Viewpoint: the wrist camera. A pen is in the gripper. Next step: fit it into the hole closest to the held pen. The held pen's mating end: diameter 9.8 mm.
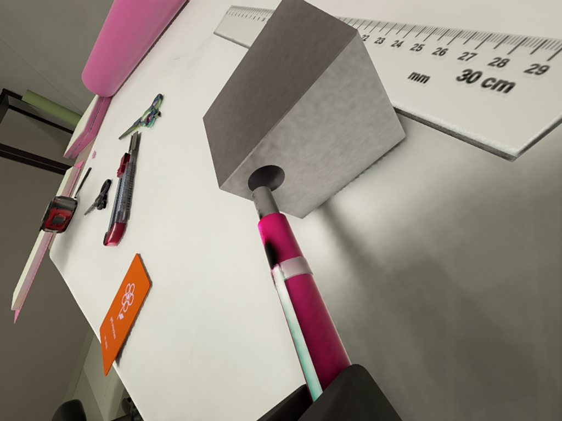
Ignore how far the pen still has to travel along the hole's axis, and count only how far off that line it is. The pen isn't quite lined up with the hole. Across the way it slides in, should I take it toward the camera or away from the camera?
toward
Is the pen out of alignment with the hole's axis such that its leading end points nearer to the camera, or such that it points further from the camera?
further
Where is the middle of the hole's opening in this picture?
(266, 180)
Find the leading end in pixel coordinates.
(260, 192)
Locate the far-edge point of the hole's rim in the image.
(271, 191)
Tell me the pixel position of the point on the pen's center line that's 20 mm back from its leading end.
(278, 239)
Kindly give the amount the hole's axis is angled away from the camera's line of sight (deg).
47
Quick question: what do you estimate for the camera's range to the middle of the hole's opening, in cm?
7.1 cm
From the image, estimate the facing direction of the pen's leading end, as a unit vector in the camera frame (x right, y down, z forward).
[-0.32, -0.75, 0.58]
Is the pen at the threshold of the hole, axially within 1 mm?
yes
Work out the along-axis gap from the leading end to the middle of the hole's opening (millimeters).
0
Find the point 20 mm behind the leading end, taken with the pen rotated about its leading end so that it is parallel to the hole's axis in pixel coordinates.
(279, 240)
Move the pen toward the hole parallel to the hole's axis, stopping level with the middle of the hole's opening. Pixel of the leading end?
(260, 192)
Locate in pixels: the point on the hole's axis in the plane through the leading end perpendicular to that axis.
(266, 180)
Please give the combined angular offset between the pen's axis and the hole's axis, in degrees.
2
